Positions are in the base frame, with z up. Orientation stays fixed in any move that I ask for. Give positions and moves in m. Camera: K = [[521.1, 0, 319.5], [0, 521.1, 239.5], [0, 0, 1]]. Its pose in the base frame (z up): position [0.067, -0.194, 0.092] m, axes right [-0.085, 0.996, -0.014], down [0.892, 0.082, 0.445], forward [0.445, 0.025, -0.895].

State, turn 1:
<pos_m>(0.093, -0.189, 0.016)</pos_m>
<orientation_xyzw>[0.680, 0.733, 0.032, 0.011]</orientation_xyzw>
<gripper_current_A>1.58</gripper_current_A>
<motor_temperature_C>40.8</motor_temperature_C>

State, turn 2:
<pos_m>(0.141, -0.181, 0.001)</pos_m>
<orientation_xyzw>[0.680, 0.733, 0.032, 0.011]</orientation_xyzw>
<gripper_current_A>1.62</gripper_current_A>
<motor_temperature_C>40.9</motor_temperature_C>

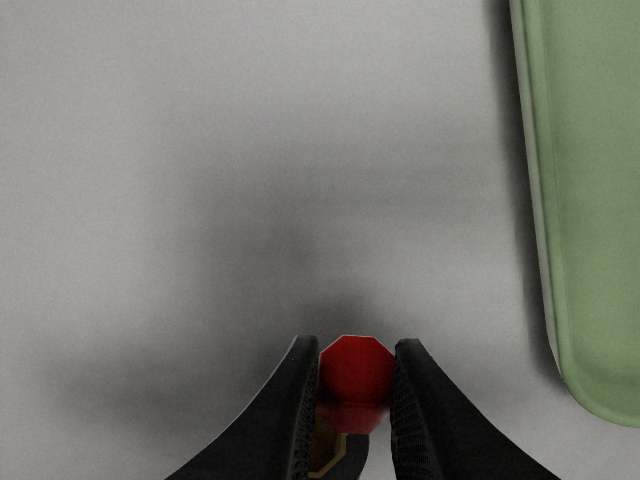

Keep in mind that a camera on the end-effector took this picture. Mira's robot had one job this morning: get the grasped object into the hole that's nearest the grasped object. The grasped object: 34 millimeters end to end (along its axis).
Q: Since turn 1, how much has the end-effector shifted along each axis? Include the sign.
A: (0.048, 0.008, -0.015)
